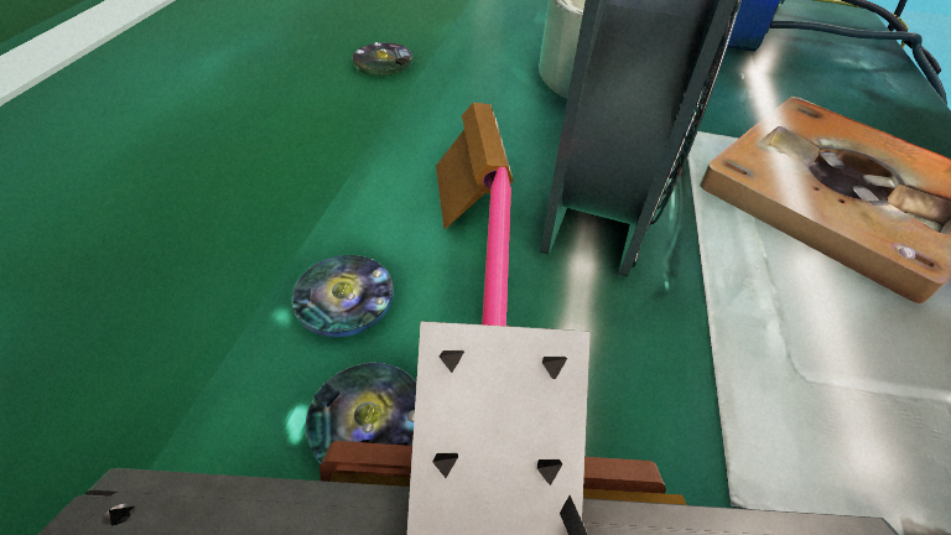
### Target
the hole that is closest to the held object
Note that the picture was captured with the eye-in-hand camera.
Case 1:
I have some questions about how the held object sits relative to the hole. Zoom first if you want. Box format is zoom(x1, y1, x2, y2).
zoom(440, 90, 570, 220)
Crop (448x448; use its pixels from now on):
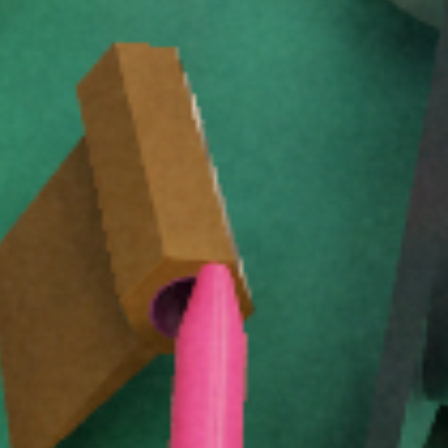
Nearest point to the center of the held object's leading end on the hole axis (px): (189, 313)
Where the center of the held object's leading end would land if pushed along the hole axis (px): (213, 270)
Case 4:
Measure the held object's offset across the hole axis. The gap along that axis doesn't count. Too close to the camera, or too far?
Too close.
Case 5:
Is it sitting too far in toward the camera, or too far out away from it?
Too far in toward the camera
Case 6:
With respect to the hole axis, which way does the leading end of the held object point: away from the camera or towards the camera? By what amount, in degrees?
4° towards
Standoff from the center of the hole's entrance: 1.0 mm
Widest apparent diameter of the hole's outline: 73 px
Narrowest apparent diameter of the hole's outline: 57 px
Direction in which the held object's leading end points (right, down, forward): [0.07, -0.82, 0.57]
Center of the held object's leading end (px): (214, 275)
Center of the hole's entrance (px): (188, 308)
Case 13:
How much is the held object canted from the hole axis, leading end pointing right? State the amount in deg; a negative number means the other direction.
12
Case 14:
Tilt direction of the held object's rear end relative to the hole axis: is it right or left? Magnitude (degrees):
12° left
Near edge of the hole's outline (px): (180, 279)
